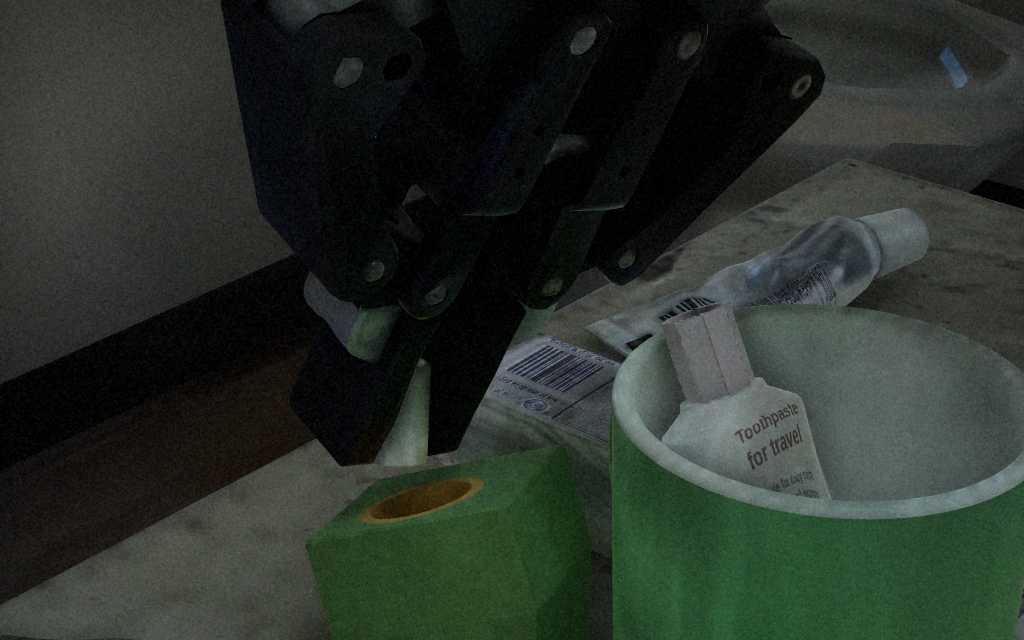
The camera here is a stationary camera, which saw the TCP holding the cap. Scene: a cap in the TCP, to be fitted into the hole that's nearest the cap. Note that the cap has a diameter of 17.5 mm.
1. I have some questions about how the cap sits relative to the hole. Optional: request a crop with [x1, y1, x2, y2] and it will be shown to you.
[270, 310, 510, 550]
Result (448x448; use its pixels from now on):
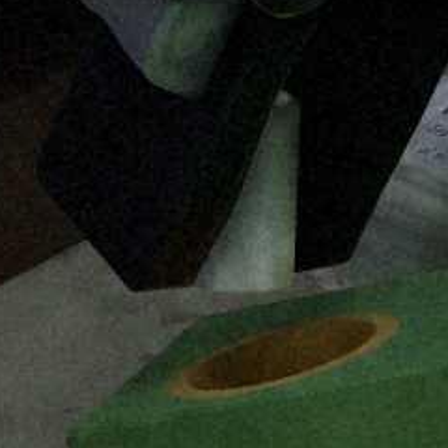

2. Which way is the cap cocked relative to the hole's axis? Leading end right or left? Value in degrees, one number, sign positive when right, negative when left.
-22

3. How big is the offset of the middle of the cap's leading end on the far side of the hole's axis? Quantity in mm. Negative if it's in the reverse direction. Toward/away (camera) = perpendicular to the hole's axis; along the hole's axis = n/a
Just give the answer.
+4

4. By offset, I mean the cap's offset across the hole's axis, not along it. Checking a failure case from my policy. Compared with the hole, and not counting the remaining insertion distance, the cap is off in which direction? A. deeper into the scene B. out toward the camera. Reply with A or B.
A

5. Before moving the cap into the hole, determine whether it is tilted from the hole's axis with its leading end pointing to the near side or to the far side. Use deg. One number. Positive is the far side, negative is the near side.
+3

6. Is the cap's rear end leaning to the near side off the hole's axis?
yes
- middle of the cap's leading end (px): [212, 273]
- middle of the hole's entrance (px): [281, 354]
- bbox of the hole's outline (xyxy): [186, 320, 376, 390]
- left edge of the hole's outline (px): [185, 382]
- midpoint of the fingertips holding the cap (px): [190, 222]
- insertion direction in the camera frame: [0.26, 0.95, 0.16]
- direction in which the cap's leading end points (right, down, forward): [-0.12, 0.98, 0.17]
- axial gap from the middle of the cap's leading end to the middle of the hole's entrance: 10 mm
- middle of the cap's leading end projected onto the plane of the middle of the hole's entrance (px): [236, 360]
